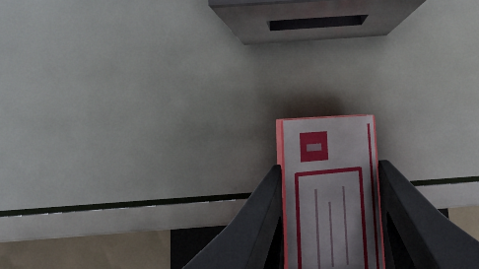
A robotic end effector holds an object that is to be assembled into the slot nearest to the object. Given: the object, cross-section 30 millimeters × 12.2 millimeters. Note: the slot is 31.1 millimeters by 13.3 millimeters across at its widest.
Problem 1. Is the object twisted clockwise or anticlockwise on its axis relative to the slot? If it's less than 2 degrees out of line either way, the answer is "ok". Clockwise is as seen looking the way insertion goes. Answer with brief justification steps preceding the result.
Across its leading end, its midline runs from [278, 119] to [367, 114]
Matched to the slot, that would run from [277, 119] to [370, 114]
So it's rolled about 11° clockwise
=> Clockwise
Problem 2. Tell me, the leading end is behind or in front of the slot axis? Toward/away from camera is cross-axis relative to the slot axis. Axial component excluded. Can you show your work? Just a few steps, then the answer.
Leading end at [324, 117], slot at [316, 23]
Gap along the axis ≈ 29.8 mm
Pushed straight in, it lands at [317, 27]
Its miss has a component of 4.5 px away from the viewer
Scale that way ≈ 0.73 px/mm
Offset = 4.5 / 0.73 = 6.2 mm
=> Behind
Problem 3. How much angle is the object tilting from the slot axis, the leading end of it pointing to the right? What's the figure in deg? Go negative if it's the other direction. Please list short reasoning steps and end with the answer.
Leading end at [324, 117]
30 mm back along its center line: [329, 214]
If it were straight, that would be at [332, 214]
The difference has a component of 2.8 px to the left
At about 3.21 px/mm, that's 2.8 / 3.21 = 0.9 mm
Its back end leans asin(0.9 / 30) = 2° that way, so its leading end points to the right
=> 2
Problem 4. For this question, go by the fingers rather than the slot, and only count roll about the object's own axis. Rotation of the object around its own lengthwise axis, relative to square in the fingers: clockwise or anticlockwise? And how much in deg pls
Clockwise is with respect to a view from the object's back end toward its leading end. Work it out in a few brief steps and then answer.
Across its leading end, its midline runs from [278, 119] to [367, 114]
Square in the fingers, that would run from [278, 119] to [370, 115]
So it's rolled about 15° clockwise
=> Clockwise, 15 degrees
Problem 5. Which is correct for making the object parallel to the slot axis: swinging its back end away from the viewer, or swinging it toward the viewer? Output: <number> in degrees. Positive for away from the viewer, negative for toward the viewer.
-1
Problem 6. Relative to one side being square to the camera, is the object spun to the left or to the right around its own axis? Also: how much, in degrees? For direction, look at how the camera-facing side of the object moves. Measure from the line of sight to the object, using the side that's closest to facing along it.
Right, 15 degrees
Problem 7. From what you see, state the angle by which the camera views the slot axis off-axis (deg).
76 degrees
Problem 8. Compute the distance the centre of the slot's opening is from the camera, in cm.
11.1 cm
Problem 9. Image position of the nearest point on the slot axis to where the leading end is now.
[324, 117]
